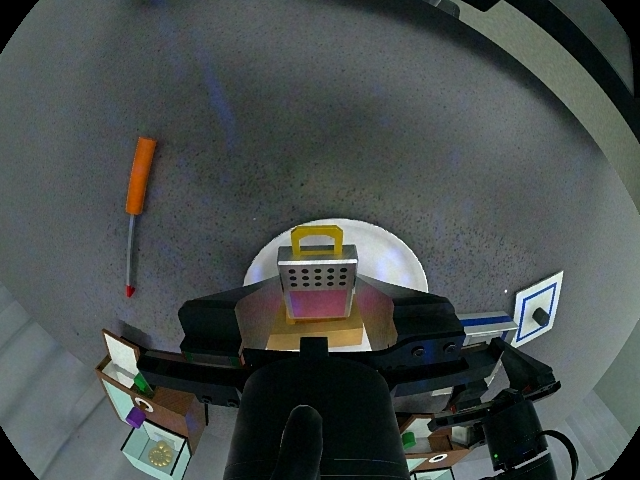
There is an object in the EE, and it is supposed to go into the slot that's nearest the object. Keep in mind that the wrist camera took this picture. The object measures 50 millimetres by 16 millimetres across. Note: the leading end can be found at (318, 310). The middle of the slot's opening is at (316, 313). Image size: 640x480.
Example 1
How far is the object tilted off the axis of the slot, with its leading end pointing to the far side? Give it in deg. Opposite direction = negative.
-6

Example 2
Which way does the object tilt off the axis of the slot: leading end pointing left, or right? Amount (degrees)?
8° left

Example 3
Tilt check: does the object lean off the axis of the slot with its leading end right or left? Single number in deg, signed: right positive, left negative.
-8

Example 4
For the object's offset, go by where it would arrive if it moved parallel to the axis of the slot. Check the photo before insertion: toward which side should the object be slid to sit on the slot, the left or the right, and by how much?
The left, 2.8 mm

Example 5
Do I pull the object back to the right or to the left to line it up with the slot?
left

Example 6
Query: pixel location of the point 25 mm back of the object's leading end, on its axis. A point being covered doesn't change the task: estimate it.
(318, 293)

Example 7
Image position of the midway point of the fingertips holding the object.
(318, 278)

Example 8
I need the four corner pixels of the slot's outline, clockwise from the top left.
(286, 306), (345, 301), (347, 319), (286, 324)

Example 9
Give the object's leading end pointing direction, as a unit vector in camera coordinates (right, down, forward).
[0.01, 0.72, 0.69]

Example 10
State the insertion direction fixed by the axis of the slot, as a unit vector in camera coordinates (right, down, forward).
[0.11, 0.62, 0.77]

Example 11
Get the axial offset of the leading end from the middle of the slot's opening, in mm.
4.9

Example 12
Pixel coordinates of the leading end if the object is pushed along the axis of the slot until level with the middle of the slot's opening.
(319, 312)
